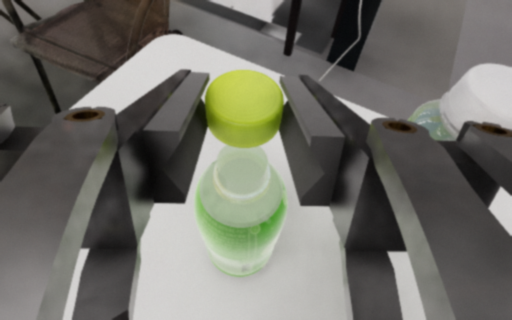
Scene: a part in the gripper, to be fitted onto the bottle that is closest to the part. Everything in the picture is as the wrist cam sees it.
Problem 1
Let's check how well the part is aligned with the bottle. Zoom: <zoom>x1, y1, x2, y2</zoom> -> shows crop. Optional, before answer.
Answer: <zoom>150, 60, 310, 220</zoom>
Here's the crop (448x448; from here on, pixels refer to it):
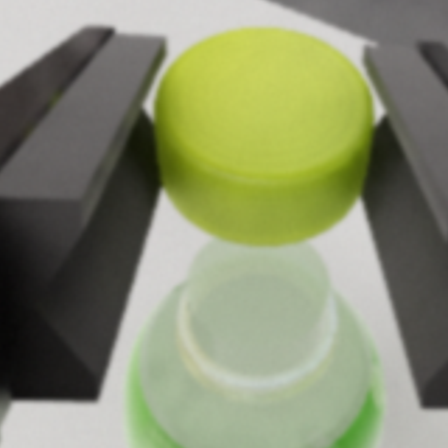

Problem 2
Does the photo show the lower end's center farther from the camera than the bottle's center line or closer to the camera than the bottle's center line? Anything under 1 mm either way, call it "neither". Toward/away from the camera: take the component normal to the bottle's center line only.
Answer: Farther
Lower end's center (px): (263, 161)
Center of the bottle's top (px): (258, 283)
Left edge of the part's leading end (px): (158, 157)
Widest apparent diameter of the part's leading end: 208 px
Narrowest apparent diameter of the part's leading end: 160 px
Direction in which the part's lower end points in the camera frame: [-0.06, 0.52, 0.85]
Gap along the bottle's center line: 30.0 mm
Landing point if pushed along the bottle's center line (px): (260, 269)
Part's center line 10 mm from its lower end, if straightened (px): (264, 113)
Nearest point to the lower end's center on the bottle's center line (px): (261, 176)
